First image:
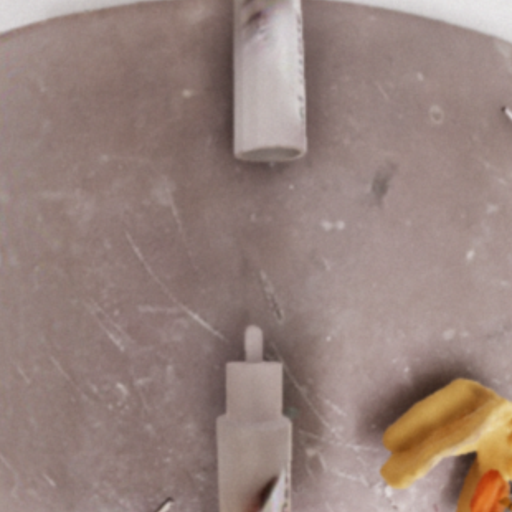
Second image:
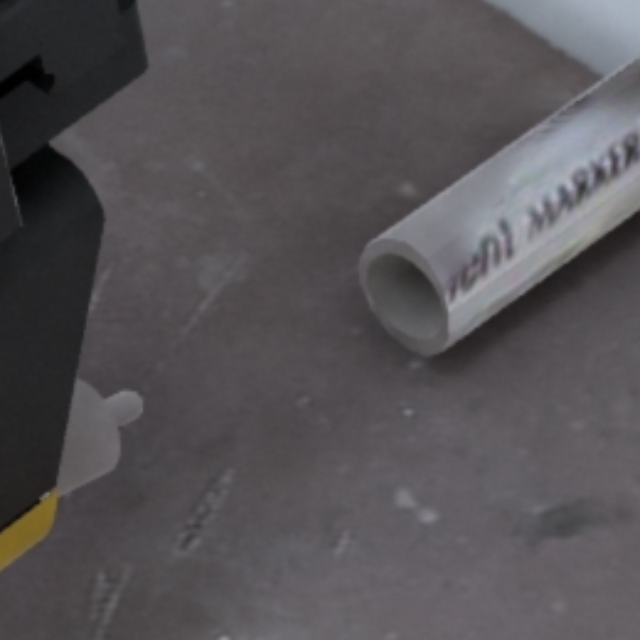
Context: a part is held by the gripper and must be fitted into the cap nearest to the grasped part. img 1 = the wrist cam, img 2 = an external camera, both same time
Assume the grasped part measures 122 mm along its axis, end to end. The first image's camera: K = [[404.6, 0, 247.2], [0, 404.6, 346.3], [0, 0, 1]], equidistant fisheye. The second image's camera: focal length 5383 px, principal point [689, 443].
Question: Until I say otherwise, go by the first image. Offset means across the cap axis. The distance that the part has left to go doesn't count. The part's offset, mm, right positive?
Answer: -3.3 mm

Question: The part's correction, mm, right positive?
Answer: 3.3 mm

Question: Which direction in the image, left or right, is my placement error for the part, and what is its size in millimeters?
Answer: Left, 3.3 mm

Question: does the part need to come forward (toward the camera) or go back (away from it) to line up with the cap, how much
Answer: back, 7.3 mm

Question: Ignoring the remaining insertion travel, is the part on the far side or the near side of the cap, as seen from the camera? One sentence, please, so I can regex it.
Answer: It is on the near side.

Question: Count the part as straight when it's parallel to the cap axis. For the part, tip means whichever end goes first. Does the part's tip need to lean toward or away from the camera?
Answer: It needs to lean toward the camera.
